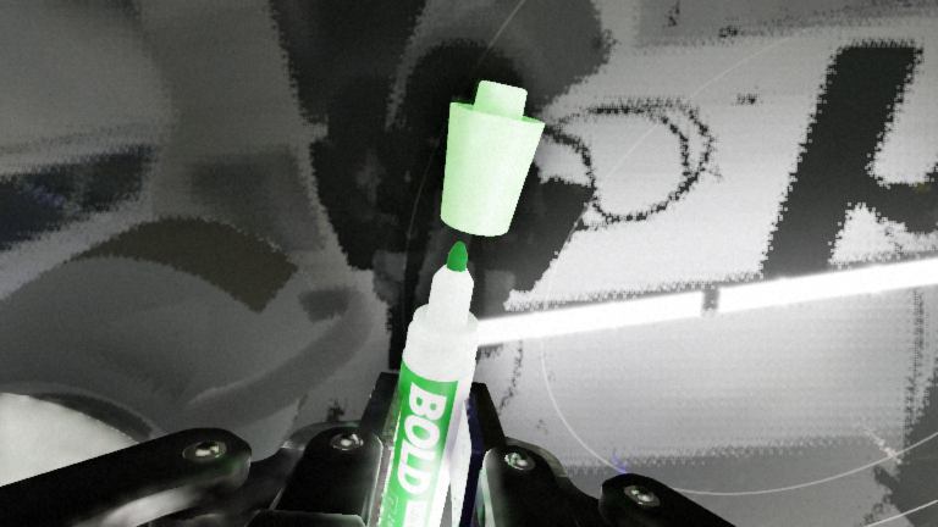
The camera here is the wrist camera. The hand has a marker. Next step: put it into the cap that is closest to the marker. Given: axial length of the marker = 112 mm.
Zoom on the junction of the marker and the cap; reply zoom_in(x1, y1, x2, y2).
zoom_in(370, 200, 560, 390)
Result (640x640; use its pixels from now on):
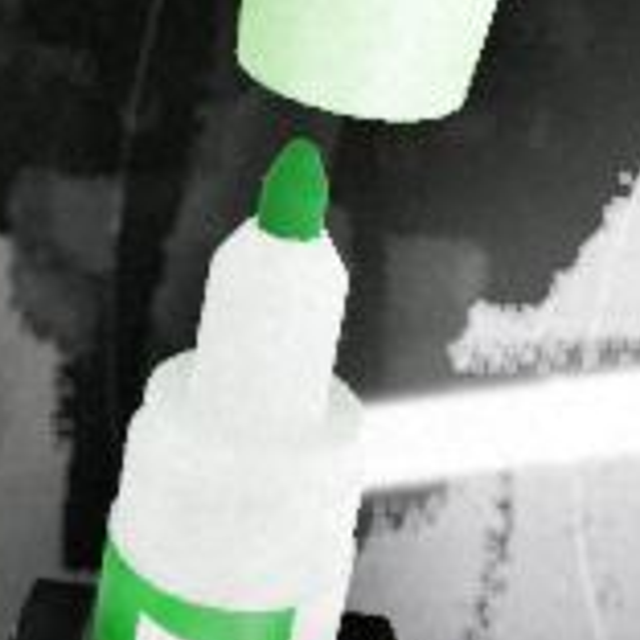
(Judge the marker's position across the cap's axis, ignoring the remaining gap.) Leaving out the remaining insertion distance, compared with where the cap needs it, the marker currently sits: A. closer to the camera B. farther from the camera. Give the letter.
A
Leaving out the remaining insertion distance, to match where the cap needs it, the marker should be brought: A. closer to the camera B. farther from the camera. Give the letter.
B
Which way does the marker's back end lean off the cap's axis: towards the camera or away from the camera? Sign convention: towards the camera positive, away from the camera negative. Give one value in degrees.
4
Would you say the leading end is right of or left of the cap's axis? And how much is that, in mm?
Left, 2.1 mm
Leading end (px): [303, 143]
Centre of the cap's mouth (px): [350, 73]
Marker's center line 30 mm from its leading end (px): [233, 528]
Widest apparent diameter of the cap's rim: 209 px
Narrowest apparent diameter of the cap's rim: 69 px
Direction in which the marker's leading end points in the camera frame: [0.18, -0.91, -0.36]
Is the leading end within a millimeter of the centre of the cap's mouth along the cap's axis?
No
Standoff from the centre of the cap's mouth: 3.9 mm
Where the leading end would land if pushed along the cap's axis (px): [315, 86]
